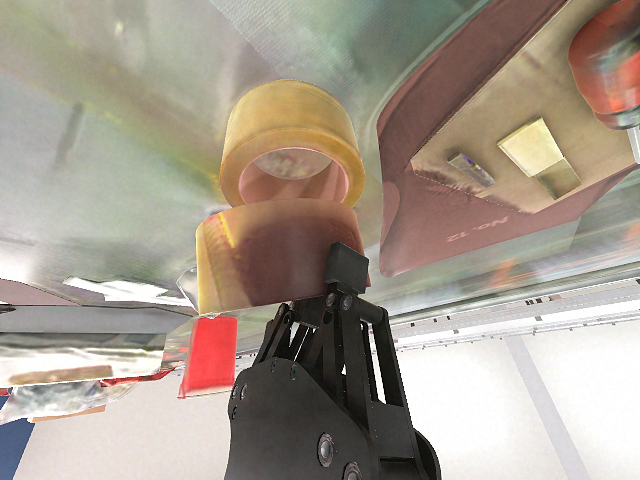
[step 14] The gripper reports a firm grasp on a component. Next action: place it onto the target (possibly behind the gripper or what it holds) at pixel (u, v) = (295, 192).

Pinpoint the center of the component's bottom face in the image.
[281, 231]

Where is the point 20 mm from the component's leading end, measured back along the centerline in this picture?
[285, 260]

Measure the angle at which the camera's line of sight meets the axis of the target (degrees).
49°

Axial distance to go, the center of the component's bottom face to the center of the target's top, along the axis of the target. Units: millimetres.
37.0 mm

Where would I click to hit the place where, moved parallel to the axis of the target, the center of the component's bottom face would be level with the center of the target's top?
[280, 188]

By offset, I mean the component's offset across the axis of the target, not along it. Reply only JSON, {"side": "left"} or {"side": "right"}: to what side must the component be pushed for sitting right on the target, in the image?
{"side": "right"}

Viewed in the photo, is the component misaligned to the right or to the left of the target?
Left

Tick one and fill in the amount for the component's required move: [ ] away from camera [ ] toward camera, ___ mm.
Away from camera, 4.6 mm

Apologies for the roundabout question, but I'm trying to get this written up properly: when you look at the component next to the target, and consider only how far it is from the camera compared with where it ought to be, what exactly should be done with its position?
Move it farther from the camera

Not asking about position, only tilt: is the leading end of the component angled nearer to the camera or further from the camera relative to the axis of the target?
nearer

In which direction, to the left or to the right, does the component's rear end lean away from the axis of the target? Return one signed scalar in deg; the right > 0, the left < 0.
5
